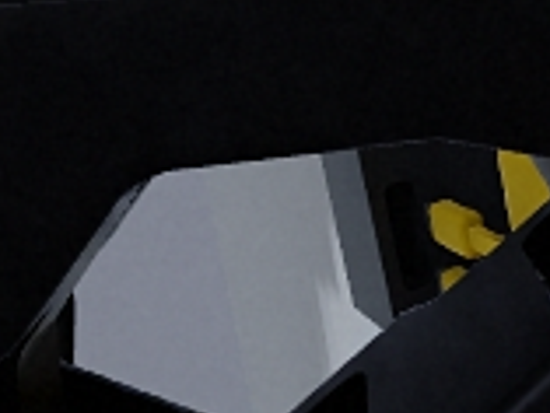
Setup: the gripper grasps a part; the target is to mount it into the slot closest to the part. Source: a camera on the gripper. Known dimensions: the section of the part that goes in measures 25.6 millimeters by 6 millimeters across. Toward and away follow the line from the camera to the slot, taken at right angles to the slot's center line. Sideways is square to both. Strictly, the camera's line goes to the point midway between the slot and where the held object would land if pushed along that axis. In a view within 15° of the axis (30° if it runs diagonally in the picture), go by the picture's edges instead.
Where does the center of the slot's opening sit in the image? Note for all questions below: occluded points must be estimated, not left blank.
[408, 235]

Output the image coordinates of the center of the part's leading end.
[436, 248]

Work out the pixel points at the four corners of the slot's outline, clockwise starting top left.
[382, 186], [411, 178], [433, 283], [405, 293]

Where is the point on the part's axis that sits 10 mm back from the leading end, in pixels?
[452, 257]

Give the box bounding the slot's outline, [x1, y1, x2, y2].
[382, 178, 433, 293]

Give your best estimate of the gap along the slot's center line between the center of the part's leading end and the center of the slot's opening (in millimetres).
12.2 mm

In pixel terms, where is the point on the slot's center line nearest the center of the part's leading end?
[425, 243]

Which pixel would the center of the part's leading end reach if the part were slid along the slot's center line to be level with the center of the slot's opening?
[418, 239]

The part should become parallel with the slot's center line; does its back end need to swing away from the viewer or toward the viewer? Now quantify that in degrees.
Toward, 1 degree

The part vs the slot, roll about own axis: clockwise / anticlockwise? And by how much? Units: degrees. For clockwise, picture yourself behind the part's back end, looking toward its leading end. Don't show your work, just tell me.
Clockwise, 1 degree

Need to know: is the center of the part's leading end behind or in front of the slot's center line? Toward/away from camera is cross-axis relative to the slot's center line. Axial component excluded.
Behind

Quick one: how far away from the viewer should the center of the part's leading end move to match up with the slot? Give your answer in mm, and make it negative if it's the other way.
-3.0
